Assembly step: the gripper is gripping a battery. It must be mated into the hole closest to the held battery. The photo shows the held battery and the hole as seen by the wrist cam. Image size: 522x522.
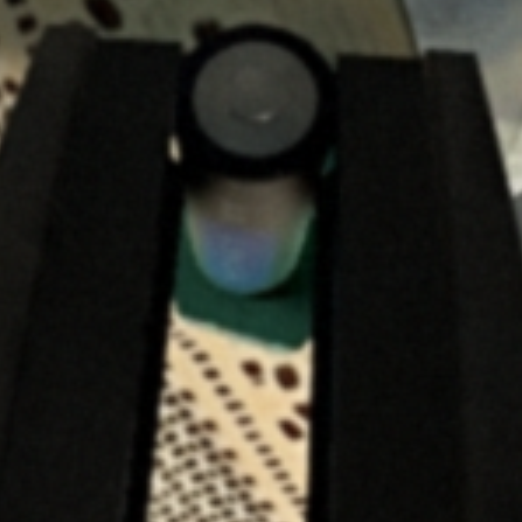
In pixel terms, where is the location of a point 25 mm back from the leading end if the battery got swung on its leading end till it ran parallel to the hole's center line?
(248, 209)
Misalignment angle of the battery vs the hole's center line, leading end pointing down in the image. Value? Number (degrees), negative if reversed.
6
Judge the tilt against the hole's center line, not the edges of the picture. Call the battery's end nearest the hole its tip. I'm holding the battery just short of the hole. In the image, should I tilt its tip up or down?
Up
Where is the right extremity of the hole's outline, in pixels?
(339, 229)
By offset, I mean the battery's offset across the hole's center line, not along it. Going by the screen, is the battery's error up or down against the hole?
The error is down on the screen.
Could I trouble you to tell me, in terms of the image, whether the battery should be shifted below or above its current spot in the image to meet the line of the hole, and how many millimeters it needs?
Above, 1.7 mm
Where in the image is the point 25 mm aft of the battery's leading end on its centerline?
(250, 185)
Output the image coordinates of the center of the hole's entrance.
(269, 230)
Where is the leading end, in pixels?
(246, 241)
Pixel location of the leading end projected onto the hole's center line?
(269, 229)
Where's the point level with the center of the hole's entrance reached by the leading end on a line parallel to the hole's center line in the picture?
(246, 243)
